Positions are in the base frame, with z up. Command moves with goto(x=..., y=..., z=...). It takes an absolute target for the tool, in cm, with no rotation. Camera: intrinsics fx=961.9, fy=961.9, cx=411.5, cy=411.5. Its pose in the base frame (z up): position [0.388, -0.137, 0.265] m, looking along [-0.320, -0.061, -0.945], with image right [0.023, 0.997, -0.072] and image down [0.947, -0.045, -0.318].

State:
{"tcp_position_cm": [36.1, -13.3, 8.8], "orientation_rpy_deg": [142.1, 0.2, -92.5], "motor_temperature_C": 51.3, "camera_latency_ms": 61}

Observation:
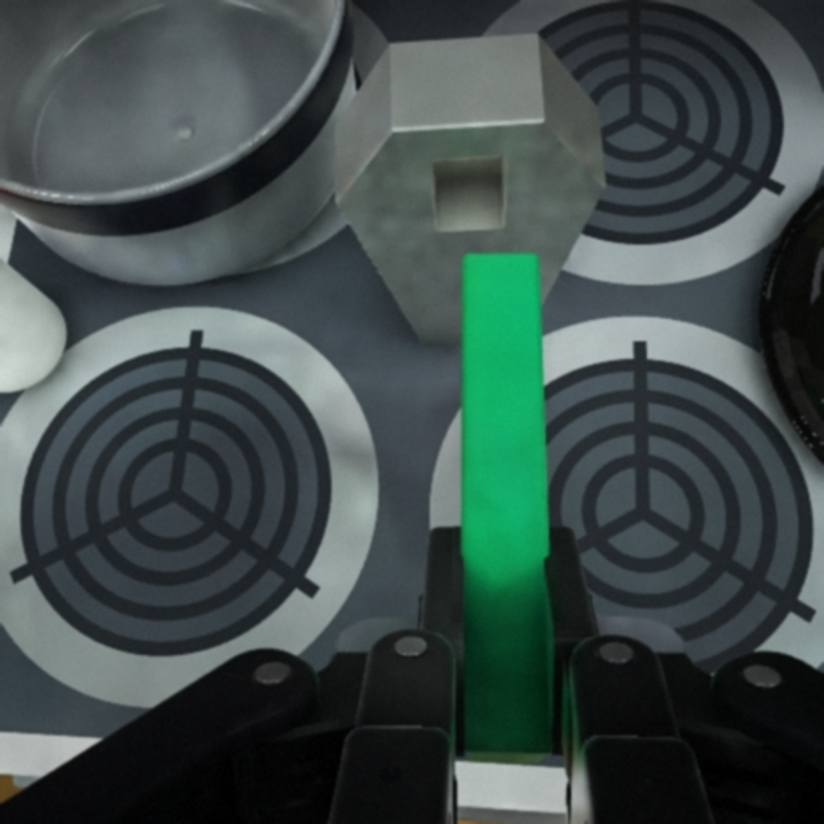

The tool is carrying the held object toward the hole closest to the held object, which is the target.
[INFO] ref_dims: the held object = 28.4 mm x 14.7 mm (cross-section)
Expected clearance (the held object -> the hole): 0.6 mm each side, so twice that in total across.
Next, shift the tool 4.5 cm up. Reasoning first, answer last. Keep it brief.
Now at [36.1, -13.3, 8.8]
Move by [0.0, 0.0, 4.5]
x: 36.1 + 0.0 = 36.1
y: -13.3 + 0.0 = -13.3
z: 8.8 + 4.5 = 13.3
So: goto(x=36.1, y=-13.3, z=13.3)
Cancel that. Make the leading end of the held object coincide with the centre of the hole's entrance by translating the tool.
goto(x=33.7, y=-13.8, z=8.4)
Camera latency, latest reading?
61 ms
